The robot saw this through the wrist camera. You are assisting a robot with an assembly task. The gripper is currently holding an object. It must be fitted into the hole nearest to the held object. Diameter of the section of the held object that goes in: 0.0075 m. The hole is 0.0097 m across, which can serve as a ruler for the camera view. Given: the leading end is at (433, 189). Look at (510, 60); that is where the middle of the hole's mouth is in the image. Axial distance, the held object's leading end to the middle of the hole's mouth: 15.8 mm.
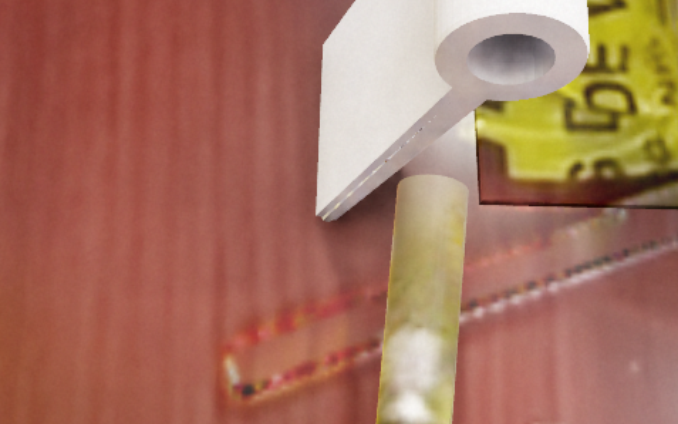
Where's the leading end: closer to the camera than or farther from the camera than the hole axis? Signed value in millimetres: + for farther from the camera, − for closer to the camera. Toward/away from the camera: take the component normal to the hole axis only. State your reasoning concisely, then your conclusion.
Leading end at (433, 189), hole at (510, 60)
Gap along the axis ≈ 15.8 mm
Pushed straight in, it lands at (433, 56)
Its miss has a component of 6.2 px closer to the camera
Scale that way ≈ 5.32 px/mm
Offset = 6.2 / 5.32 = 1.2 mm
So: -1.2
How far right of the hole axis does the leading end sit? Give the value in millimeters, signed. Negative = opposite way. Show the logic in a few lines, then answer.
Leading end at (433, 189), hole at (510, 60)
Gap along the axis ≈ 15.8 mm
Pushed straight in, it lands at (433, 56)
Its miss has a component of 77.6 px left
Scale that way ≈ 9.21 px/mm
Offset = 77.6 / 9.21 = 8.4 mm
So: -8.4
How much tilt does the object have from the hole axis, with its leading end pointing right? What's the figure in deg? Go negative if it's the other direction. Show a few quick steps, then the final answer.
Leading end at (433, 189)
20 mm back along its center line: (419, 378)
If it were straight, that would be at (432, 377)
The difference has a component of 14.3 px left
At about 10.25 px/mm, that's 14.3 / 10.25 = 1.4 mm
Its rear end leans asin(1.4 / 20) = 4° that way, so its leading end points right
So: +4
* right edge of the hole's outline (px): (555, 59)
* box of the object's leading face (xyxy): [397, 174, 468, 203]
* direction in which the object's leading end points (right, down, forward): [0.07, -0.97, 0.25]
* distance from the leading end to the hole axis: 8.5 mm
